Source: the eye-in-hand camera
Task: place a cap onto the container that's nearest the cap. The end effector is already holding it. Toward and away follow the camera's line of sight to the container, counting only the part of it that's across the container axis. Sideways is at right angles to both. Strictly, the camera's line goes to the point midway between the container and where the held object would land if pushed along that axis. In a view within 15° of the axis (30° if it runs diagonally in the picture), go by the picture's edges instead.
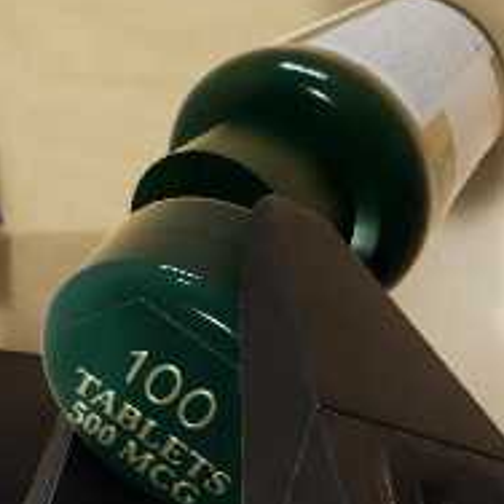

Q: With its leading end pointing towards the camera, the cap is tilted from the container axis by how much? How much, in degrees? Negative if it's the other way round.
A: -1
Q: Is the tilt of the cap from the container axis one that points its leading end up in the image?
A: Yes
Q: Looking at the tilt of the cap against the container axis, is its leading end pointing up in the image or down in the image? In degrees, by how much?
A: 11° up
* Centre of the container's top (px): [211, 247]
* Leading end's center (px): [220, 314]
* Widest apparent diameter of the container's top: 209 px
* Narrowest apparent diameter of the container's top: 155 px
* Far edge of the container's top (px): [159, 298]
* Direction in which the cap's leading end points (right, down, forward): [0.38, -0.37, 0.85]
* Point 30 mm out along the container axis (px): [78, 358]
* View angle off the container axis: 42°
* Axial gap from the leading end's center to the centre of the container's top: 4.2 mm
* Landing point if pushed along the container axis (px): [235, 300]
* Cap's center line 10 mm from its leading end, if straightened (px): [183, 351]
